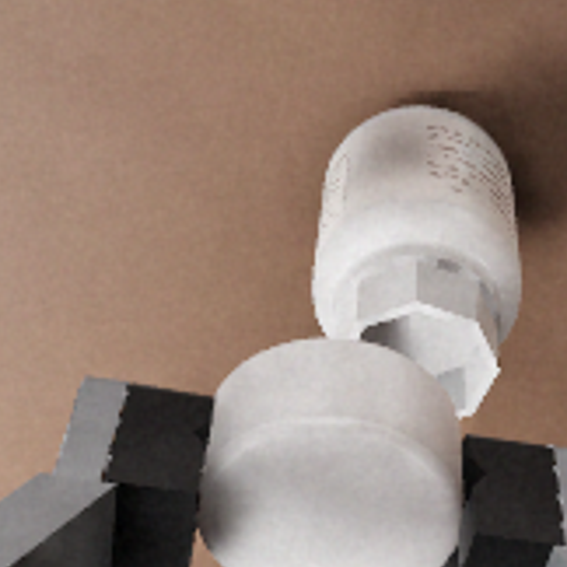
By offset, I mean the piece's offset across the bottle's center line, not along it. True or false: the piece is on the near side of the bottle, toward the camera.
True
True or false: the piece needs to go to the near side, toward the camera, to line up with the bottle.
False
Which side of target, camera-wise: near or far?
Near.
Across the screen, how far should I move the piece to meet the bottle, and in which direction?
10.4 mm to the right
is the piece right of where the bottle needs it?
no
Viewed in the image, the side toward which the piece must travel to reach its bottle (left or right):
Right
